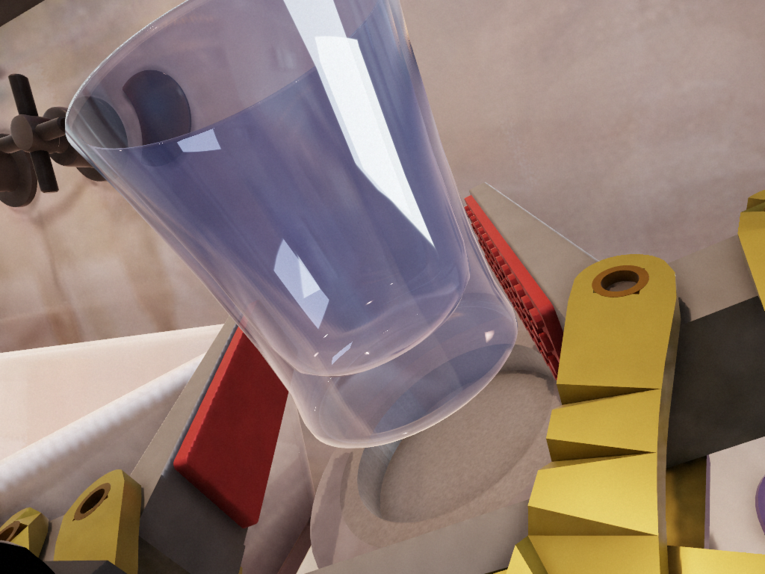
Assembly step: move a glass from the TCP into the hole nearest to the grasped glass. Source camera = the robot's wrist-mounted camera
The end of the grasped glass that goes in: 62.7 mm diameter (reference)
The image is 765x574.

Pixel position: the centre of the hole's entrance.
(447, 418)
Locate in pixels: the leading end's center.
(409, 365)
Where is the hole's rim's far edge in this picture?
(418, 380)
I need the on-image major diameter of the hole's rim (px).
233 px
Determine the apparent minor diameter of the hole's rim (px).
128 px
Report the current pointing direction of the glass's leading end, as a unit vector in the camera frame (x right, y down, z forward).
[0.47, 0.84, 0.27]
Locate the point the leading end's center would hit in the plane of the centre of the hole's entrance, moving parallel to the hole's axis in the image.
(449, 416)
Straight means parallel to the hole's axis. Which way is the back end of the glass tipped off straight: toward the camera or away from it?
The back end is tipped toward the camera.
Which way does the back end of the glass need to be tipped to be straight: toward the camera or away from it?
The back end needs to be tipped away from the camera.
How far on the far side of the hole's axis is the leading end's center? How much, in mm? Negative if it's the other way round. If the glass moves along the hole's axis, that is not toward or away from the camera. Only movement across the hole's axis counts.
0
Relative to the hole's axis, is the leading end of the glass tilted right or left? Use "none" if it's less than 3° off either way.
left
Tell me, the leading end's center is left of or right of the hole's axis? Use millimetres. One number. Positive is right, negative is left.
1
